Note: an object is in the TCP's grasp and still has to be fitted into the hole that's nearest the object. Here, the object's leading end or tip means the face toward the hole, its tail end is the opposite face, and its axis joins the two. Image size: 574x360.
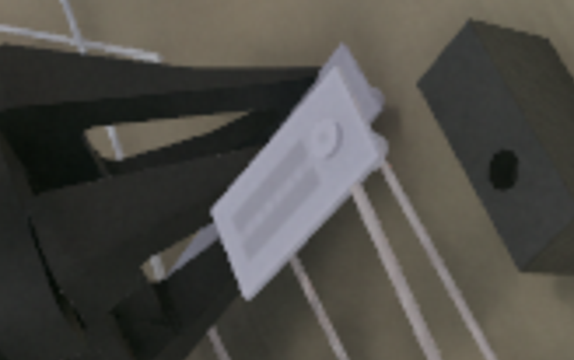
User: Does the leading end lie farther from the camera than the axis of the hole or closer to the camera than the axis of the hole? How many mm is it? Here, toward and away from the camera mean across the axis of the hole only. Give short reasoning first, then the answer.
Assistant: Leading end at x=374, y=152, hole at x=503, y=170
Gap along the axis ≈ 33.2 mm
Pushed straight in, it lands at x=504, y=168
Its miss has a component of 0.4 px closer to the camera
Scale that way ≈ 3.87 px/mm
Offset = 0.4 / 3.87 = 0.1 mm
So: closer, 0.1 mm
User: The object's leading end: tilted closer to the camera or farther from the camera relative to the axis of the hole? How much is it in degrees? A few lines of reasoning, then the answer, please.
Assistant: Leading end at x=374, y=152
10 mm back along its center line: x=331, y=140
If it were straight, that would be at x=330, y=146
The difference has a component of 0.9 px closer to the camera
At about 3.86 px/mm, that's 0.9 / 3.86 = 0.2 mm
Its tail end leans asin(0.2 / 10) = 1° that way, so its leading end points farther from the camera
So: farther, 1 degree
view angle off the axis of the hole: 42 degrees
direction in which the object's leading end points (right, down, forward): [0.67, 0.09, 0.73]
